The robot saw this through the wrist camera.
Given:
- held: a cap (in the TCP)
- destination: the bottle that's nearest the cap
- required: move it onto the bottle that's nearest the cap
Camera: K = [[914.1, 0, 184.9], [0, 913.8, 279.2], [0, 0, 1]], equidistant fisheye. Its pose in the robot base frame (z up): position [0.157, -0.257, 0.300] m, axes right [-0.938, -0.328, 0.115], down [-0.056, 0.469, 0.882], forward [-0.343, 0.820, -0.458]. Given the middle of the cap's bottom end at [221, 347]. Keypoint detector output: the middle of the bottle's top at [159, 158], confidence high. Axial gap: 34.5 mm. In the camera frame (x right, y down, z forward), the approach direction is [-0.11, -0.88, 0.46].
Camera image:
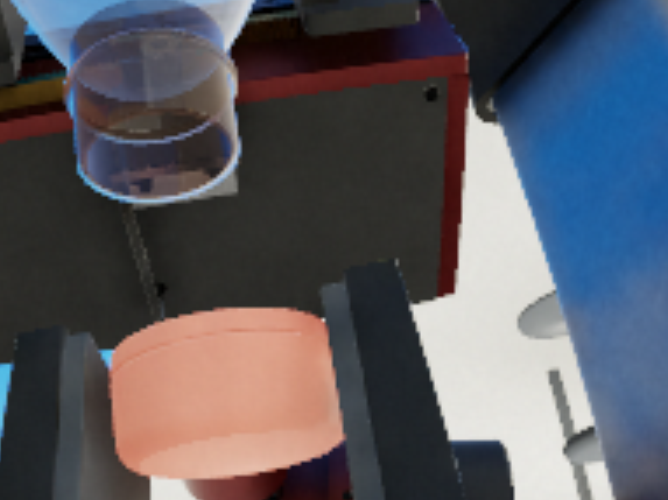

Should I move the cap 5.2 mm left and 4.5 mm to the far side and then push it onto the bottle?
Not yet. Tilt the cap's back end 4° to the near side, pivoting on its leading end. Then make that move, and guide it straight on.

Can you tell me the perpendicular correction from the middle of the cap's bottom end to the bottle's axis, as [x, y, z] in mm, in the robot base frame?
[3.0, 6.2, 0.0]

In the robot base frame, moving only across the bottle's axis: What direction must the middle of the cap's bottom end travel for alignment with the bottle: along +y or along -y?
+y

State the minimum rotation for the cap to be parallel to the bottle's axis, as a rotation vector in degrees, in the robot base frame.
[4, 1, 0]

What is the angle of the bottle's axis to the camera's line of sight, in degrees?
55

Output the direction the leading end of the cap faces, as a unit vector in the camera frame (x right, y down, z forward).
[-0.11, -0.91, 0.40]

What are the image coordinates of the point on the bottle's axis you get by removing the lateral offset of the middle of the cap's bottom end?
[184, 365]

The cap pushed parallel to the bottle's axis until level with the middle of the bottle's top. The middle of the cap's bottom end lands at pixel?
[190, 137]
